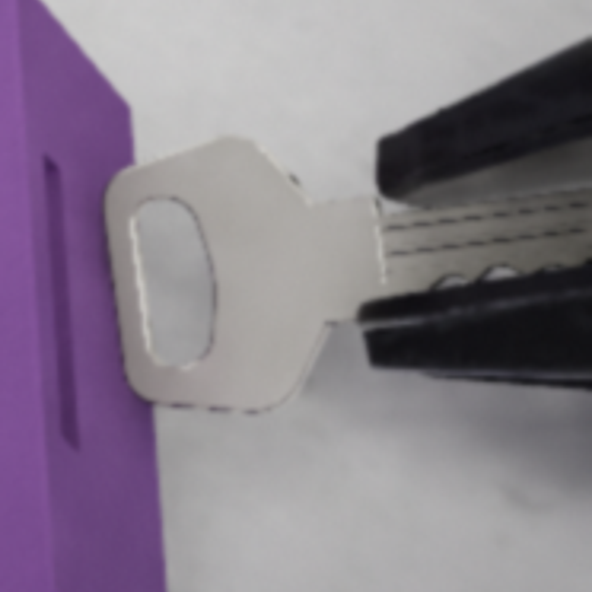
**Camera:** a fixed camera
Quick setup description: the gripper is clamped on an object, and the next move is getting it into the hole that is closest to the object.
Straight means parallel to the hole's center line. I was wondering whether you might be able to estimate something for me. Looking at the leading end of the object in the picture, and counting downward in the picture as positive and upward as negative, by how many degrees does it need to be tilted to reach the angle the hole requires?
+5°

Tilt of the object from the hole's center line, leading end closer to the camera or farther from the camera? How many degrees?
1° closer

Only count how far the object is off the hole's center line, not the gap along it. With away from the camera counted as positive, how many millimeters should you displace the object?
-13.8 mm

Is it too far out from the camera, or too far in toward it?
Too far out from the camera, 13.8 mm.

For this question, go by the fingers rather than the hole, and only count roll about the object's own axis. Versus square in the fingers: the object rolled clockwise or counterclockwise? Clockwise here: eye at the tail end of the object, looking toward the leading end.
Counterclockwise

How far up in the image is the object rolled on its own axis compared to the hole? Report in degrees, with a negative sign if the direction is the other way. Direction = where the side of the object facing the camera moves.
-25

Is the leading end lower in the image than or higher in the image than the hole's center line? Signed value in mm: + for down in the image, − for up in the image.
-0.1
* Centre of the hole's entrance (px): (61, 301)
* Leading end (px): (114, 289)
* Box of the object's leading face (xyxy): [97, 178, 131, 401]
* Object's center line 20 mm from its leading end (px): (326, 263)
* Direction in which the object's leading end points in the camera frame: [-0.94, 0.13, 0.31]
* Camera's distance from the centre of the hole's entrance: 49.2 cm

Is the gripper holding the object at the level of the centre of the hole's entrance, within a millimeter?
Yes
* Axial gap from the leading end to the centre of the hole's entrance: 1.0 mm
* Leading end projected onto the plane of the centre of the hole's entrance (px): (104, 291)
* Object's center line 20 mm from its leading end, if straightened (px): (322, 246)
